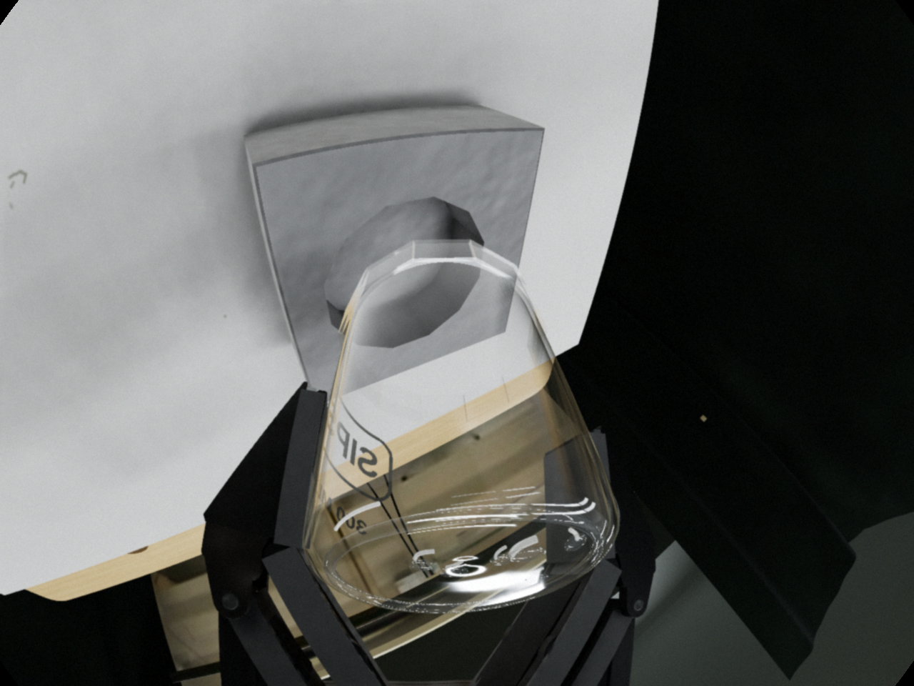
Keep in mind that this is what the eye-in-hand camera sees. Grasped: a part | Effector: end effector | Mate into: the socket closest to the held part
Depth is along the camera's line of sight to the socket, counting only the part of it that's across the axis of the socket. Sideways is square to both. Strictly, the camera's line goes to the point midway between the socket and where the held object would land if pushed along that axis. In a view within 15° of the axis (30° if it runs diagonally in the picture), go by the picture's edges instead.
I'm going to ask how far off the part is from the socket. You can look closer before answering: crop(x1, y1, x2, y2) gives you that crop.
crop(130, 146, 670, 686)
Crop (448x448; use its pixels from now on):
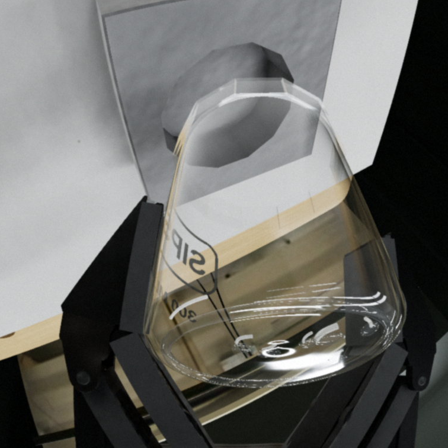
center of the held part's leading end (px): (258, 151)
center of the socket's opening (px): (232, 111)
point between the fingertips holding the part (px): (270, 216)
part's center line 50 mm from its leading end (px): (266, 229)
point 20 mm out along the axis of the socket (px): (250, 133)
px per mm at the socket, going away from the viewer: 1.4
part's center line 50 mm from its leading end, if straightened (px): (321, 228)
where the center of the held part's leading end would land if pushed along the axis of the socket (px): (232, 119)
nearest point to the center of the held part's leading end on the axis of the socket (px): (259, 143)
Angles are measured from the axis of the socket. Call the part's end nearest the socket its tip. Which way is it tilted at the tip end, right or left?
right
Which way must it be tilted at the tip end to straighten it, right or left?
left
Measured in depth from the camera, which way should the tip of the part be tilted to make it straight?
Toward the camera
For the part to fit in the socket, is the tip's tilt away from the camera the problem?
Yes
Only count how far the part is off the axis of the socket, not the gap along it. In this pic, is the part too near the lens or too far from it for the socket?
Too far
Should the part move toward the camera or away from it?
toward
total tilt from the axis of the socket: 28.5°
